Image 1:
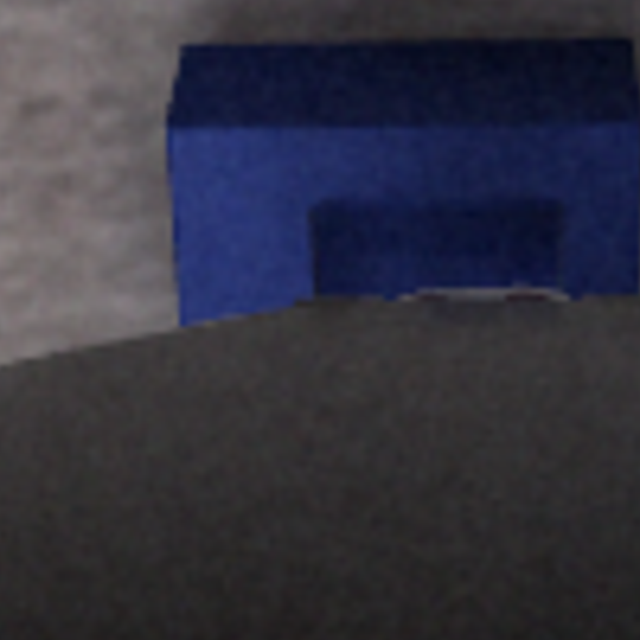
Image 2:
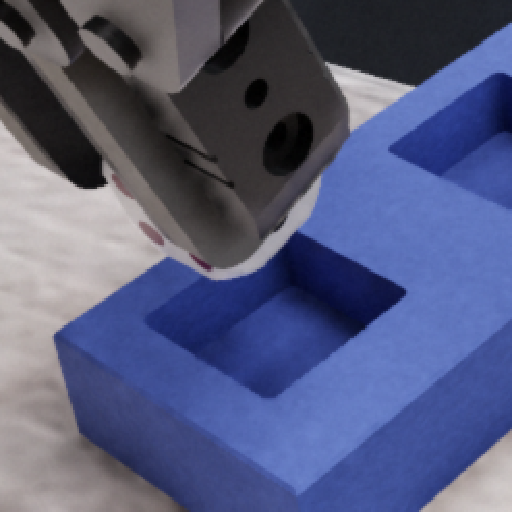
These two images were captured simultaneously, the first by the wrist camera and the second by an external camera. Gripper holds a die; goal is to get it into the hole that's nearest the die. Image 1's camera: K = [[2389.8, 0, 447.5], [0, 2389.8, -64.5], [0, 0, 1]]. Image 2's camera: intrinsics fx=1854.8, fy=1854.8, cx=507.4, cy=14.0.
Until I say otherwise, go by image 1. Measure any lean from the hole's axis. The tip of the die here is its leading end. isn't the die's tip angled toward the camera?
no
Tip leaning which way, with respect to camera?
Away from the camera.
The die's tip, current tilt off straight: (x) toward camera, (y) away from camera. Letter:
y
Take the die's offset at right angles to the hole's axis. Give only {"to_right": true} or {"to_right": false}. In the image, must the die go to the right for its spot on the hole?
{"to_right": false}
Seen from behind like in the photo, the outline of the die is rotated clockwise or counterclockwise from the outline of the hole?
counterclockwise
